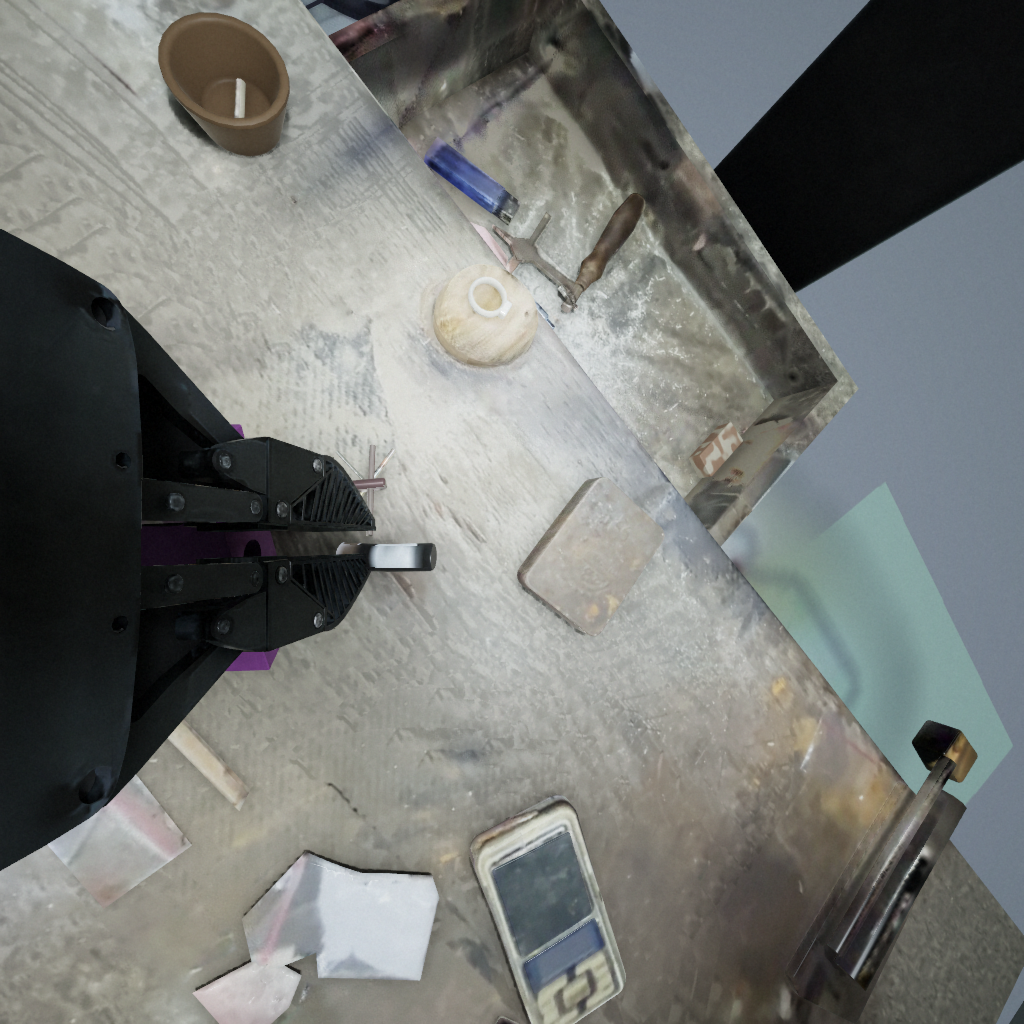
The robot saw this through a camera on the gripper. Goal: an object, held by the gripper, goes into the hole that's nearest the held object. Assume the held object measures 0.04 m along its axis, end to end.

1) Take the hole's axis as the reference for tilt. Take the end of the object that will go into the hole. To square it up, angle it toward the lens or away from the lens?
Toward the lens
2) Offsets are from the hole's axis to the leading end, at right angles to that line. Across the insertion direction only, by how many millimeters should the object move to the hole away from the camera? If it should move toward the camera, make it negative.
-6.0 mm
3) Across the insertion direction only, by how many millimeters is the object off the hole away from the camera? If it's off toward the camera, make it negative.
+6.0 mm
